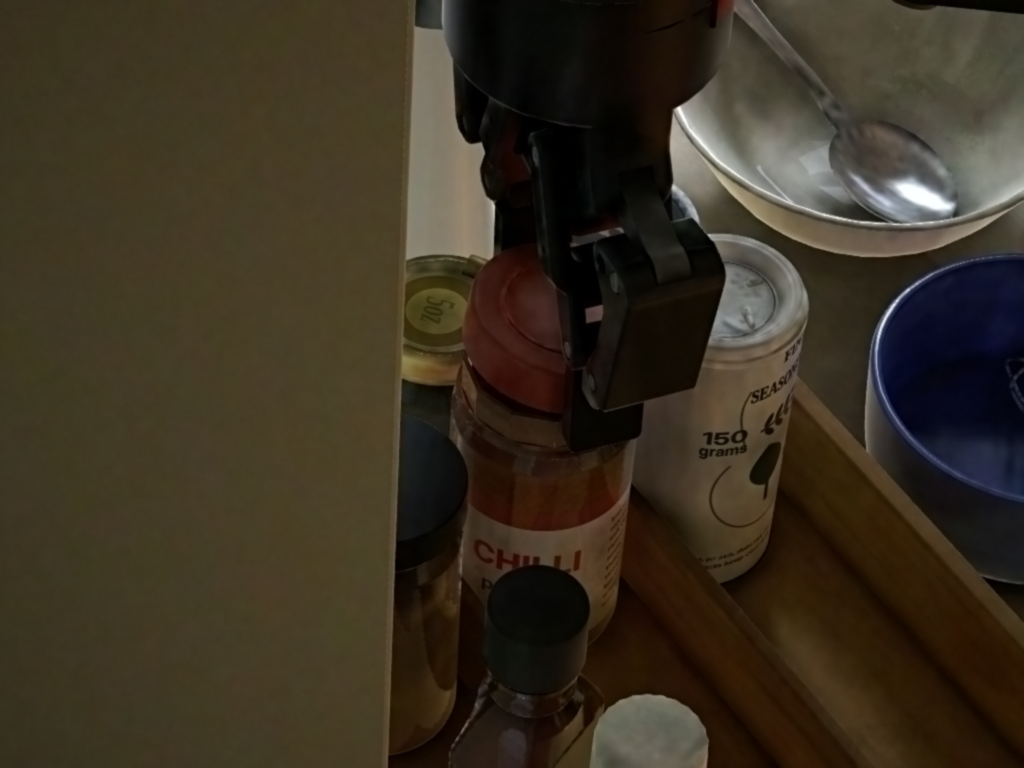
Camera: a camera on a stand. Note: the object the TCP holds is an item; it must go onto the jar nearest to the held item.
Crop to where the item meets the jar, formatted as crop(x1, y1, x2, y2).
crop(360, 220, 670, 530)
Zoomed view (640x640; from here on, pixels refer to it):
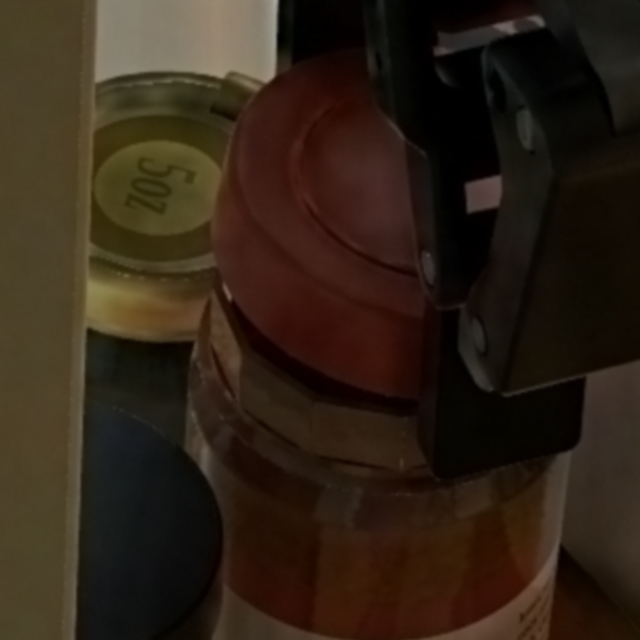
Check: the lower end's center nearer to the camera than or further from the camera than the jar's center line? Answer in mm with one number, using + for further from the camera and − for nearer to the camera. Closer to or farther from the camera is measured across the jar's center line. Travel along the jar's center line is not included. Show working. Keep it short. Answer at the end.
Lower end at x=409, y=255, jar at x=391, y=281
Gap along the axis ≈ 5.0 mm
Pushed straight on, it lands at x=407, y=280
Its miss has a component of 2.1 px further from the camera
Scale that way ≈ 5.38 px/mm
Offset = 2.1 / 5.38 = 0.4 mm
So: 0.4
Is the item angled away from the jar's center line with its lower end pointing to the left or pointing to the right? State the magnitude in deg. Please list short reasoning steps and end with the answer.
Lower end at x=409, y=255
10 mm back along its center line: x=423, y=204
If it were straight, that would be at x=413, y=206
The difference has a component of 9.7 px to the right
At about 7.38 px/mm, that's 9.7 / 7.38 = 1.3 mm
Its back end leans asin(1.3 / 10) = 7° that way, so its lower end points to the left
So: 7° left
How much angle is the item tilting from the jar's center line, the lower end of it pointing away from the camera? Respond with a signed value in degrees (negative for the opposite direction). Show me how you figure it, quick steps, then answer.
Lower end at x=409, y=255
10 mm back along its center line: x=423, y=204
If it were straight, that would be at x=413, y=206
The difference has a component of 3.0 px further from the camera
At about 5.39 px/mm, that's 3.0 / 5.39 = 0.6 mm
Its back end leans asin(0.6 / 10) = 3° that way, so its lower end points nearer to the camera
So: -3
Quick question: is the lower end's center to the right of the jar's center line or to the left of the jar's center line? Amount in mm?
2.2 mm right
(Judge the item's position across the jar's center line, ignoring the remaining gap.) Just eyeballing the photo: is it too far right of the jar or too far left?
It's too far right.
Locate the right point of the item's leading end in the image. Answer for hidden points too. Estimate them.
x=607, y=290
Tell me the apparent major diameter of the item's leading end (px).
402
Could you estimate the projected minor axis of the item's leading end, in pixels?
278
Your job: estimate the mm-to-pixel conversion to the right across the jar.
7.3
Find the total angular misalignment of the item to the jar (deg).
8
